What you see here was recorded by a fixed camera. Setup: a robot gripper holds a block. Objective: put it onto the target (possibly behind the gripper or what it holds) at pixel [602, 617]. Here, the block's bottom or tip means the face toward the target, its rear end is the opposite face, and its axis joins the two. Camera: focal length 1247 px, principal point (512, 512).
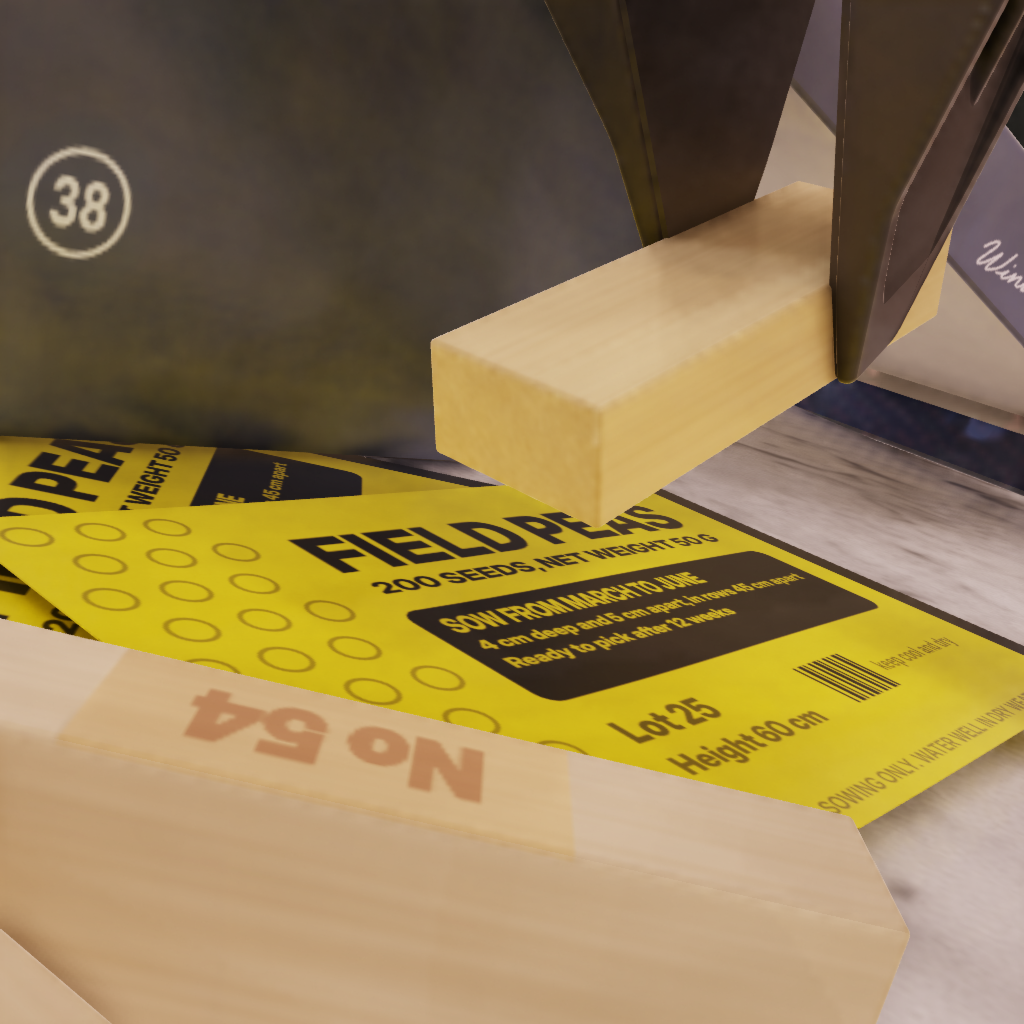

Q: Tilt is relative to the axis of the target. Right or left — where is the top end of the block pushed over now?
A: It is pushed over to the left.
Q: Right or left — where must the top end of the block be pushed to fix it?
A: It must be pushed to the right.
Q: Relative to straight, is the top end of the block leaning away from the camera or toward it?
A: It leans 20 degrees toward the camera.
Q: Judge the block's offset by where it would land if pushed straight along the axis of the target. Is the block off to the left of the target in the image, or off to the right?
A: It's off to the right.
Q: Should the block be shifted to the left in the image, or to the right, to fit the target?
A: It should be shifted to the left.
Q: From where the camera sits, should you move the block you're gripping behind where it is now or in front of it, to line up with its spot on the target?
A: Behind
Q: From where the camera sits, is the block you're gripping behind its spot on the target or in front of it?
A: In front
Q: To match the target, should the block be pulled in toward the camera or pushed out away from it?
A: Pushed out
